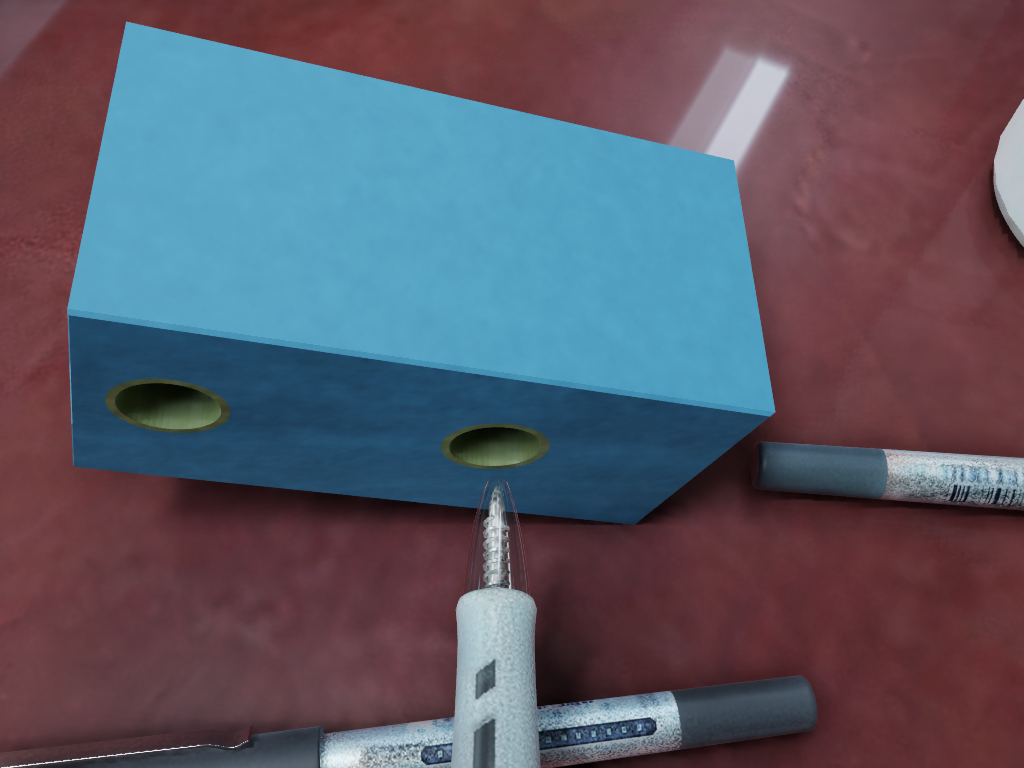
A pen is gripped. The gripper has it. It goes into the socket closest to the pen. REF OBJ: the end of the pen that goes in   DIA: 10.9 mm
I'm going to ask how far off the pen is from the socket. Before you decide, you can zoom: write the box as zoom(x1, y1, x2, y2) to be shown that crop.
zoom(310, 258, 820, 768)
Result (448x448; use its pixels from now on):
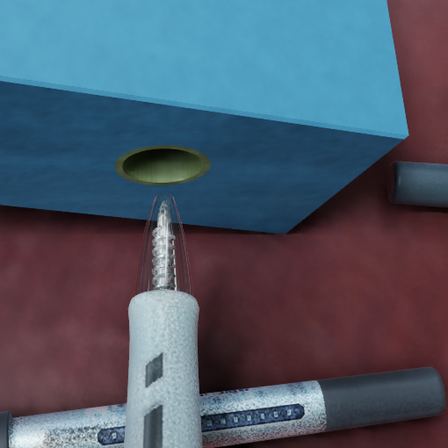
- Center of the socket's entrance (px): (162, 166)
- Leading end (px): (163, 196)
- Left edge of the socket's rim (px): (122, 167)
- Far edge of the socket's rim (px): (163, 182)
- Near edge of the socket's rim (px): (162, 148)
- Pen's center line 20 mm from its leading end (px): (163, 317)
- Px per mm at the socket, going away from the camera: 2.5
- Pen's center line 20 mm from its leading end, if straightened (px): (166, 317)
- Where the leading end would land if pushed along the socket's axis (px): (163, 153)
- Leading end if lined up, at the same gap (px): (163, 208)

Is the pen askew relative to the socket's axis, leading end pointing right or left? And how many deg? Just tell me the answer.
1° right

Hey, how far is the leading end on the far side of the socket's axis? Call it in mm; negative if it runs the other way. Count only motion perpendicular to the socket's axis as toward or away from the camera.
-5.3

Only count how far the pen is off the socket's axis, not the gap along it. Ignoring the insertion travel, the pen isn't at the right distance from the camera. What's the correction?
Move it farther from the camera.

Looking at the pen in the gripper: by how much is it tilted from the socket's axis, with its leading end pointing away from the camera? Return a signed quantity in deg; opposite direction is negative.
1

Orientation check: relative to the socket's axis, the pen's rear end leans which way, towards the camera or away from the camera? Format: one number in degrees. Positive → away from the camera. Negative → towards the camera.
-1
